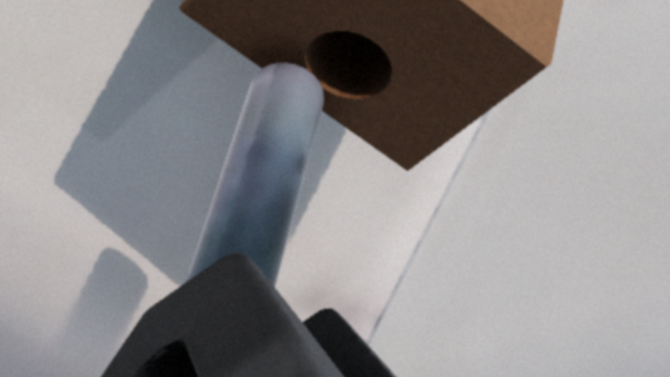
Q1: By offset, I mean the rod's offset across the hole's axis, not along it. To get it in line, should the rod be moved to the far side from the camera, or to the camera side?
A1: To the camera side, 5.7 mm.
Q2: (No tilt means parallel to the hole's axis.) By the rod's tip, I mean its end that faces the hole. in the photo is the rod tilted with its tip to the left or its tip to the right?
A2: left
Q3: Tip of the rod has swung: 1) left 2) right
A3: 1
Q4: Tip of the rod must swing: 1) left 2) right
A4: 2
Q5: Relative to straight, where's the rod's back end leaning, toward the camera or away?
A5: It's leaning toward the camera.
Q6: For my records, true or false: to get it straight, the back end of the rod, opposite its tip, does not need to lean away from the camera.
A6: False
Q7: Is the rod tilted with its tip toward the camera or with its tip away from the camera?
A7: It's tilted 6° with its tip away from the camera.
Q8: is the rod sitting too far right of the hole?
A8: no
